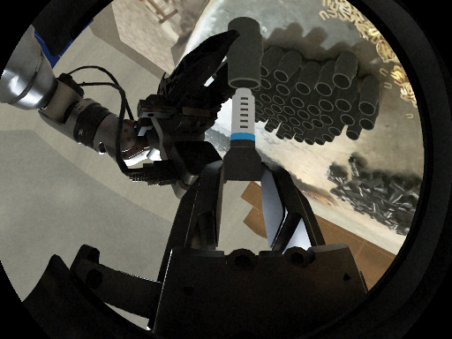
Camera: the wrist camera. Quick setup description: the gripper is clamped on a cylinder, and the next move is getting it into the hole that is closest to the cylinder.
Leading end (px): (243, 91)
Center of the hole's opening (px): (244, 84)
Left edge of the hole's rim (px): (229, 84)
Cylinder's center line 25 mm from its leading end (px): (243, 127)
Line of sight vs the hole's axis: 69°
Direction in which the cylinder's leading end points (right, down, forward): [0.03, -1.00, -0.01]
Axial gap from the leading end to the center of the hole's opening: 3 mm
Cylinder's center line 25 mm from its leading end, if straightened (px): (242, 128)
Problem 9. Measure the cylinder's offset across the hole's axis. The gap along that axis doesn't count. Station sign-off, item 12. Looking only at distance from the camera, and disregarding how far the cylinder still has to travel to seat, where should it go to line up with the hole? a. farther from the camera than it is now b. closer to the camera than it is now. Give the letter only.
b
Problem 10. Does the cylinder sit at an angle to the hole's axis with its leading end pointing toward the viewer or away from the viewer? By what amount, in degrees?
8° away
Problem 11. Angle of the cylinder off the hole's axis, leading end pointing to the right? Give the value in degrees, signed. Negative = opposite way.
0
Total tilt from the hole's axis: 8°
